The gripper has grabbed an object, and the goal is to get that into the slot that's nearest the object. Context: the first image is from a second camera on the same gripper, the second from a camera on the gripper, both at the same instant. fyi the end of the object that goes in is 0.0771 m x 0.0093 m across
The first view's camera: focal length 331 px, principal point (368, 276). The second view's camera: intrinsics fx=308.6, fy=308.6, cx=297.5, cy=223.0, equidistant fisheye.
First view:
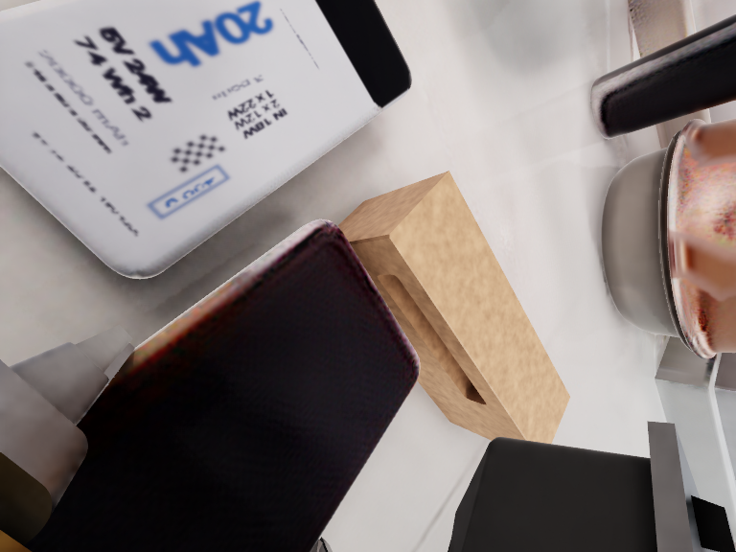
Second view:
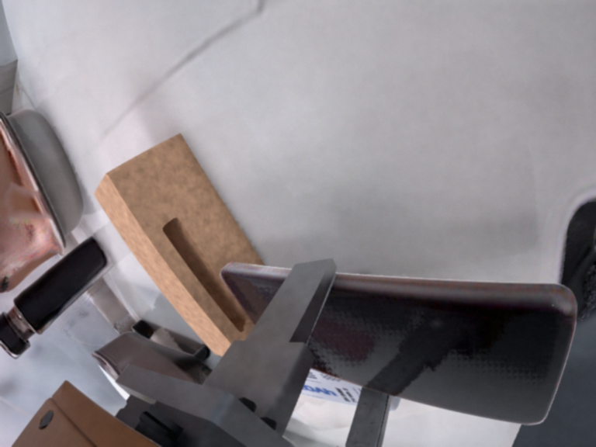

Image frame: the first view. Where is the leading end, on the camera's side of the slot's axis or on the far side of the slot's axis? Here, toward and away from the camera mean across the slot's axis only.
Camera's side
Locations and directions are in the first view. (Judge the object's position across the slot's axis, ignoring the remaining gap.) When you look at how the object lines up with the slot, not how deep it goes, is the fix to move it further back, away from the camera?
Yes
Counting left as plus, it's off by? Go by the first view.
31.2 mm
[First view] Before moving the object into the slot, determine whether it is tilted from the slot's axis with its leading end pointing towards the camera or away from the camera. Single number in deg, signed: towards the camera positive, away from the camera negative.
-10
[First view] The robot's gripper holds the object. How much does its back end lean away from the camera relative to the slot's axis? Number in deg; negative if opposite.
-10
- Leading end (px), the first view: (376, 295)
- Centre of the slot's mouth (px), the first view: (435, 345)
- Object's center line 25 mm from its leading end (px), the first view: (336, 339)
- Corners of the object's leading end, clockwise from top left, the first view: (323, 224), (336, 218), (423, 358), (407, 357)
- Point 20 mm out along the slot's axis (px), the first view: (409, 383)
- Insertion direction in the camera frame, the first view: [0.60, -0.67, 0.43]
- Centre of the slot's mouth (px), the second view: (209, 278)
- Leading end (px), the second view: (251, 313)
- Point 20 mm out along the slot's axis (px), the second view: (227, 276)
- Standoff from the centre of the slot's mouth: 5.2 mm
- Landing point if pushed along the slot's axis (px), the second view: (246, 312)
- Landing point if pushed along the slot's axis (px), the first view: (383, 286)
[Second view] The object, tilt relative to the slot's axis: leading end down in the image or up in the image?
Up
